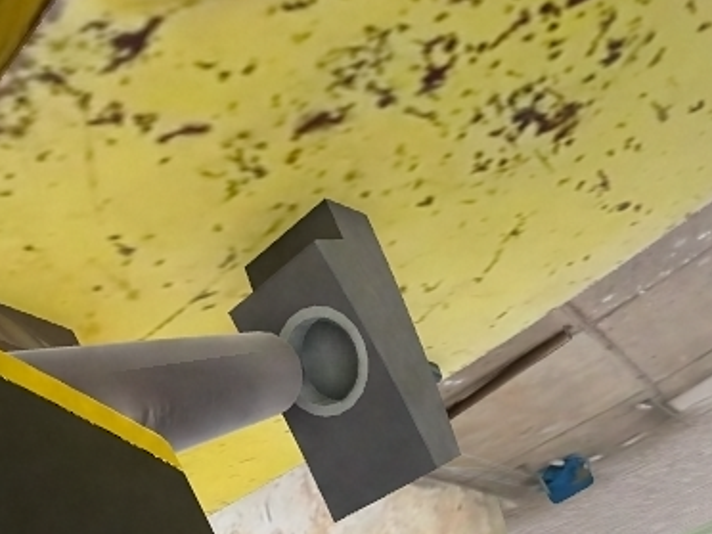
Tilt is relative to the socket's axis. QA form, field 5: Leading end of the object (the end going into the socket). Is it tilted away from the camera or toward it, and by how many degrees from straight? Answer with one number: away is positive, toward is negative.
17°
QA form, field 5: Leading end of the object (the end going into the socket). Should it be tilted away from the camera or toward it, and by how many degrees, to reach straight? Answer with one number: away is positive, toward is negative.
-17°
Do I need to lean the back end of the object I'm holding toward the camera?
No.
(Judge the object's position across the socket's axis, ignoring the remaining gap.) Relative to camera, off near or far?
Far
